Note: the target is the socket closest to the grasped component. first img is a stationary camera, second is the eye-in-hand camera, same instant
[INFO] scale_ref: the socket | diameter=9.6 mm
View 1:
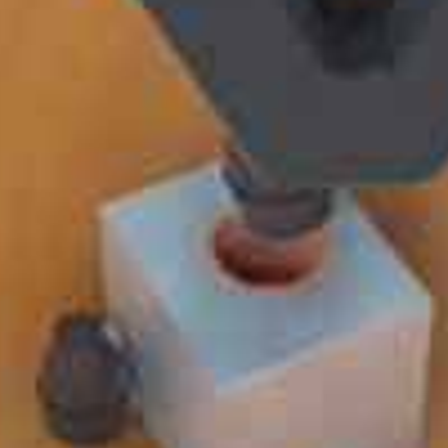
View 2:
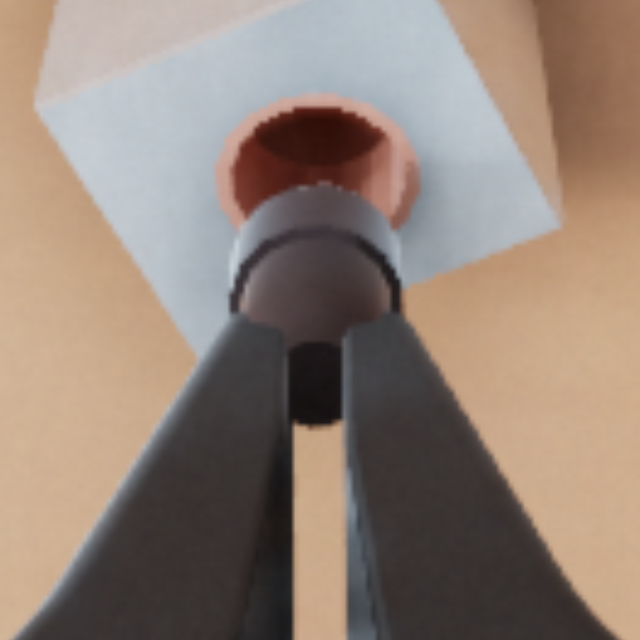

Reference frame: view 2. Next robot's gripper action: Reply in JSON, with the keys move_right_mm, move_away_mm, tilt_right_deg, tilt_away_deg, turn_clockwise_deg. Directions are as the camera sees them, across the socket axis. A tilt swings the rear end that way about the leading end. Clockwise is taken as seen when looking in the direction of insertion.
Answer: {"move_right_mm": -0.1, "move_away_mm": -1.6, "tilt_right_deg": 0, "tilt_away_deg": 9, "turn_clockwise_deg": 0}
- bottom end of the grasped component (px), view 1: (287, 210)
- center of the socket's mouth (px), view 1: (268, 244)
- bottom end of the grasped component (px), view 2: (317, 250)
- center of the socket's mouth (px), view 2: (317, 179)
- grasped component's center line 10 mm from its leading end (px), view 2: (315, 351)
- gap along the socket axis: 4.2 mm
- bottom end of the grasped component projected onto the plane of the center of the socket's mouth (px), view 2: (318, 203)
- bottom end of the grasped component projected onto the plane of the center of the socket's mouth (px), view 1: (287, 244)
